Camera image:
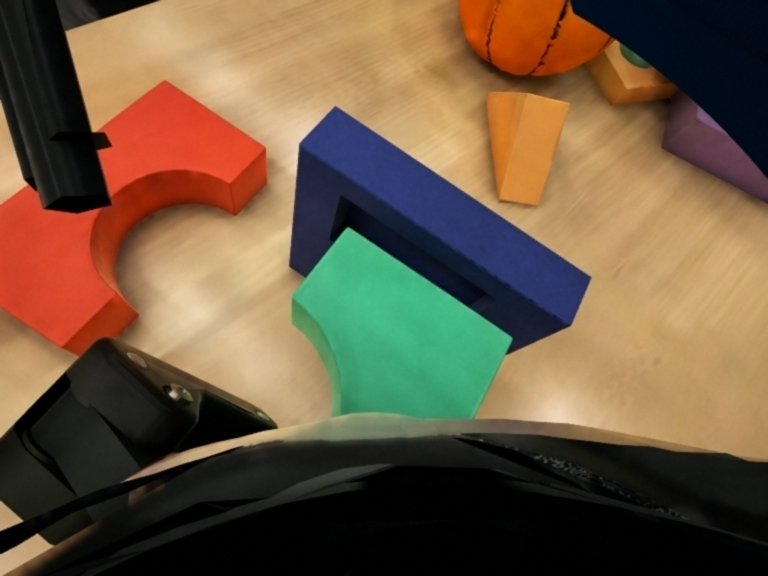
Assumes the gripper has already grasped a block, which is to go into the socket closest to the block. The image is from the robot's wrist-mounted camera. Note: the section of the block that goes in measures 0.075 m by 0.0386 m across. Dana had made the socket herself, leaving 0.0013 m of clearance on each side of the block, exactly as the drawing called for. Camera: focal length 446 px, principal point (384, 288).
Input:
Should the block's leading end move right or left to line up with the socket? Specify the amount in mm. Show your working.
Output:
Leading end at (417, 295), socket at (405, 266)
Gap along the axis ≈ 15.1 mm
Pushed straight in, it lands at (434, 268)
Its miss has a component of 25.8 px right
Scale that way ≈ 2.27 px/mm
Offset = 25.8 / 2.27 = 11.4 mm
So: left, 11.4 mm

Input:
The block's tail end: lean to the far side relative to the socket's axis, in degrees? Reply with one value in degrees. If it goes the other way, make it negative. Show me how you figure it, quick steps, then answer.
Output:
Leading end at (417, 295)
50 mm back along its center line: (350, 399)
If it were straight, that would be at (352, 399)
The difference has a component of 1.2 px to the far side
At about 0.53 px/mm, that's 1.2 / 0.53 = 2.3 mm
Its tail end leans asin(2.3 / 50) = 3° that way, so its leading end points to the near side
So: 3

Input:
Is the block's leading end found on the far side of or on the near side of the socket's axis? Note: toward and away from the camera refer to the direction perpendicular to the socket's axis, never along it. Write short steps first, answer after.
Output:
Leading end at (417, 295), socket at (405, 266)
Gap along the axis ≈ 15.1 mm
Pushed straight in, it lands at (434, 268)
Its miss has a component of 14.2 px to the near side
Scale that way ≈ 1.12 px/mm
Offset = 14.2 / 1.12 = 12.7 mm
So: near side

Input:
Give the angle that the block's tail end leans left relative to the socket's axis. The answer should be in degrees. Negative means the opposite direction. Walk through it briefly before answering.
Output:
Leading end at (417, 295)
50 mm back along its center line: (350, 399)
If it were straight, that would be at (352, 399)
The difference has a component of 1.2 px left
At about 2.73 px/mm, that's 1.2 / 2.73 = 0.4 mm
Its tail end leans asin(0.4 / 50) = 0° that way
So: 0

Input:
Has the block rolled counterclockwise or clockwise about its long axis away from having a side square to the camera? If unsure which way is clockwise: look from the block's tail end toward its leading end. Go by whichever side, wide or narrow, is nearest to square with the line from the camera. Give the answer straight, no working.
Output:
clockwise
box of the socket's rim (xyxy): [329, 194, 497, 327]
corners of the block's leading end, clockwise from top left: (349, 223), (515, 336), (474, 355), (337, 262)
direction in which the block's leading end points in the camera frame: [0.53, -0.76, 0.38]
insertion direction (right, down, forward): [0.51, -0.75, 0.42]
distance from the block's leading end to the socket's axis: 17.0 mm
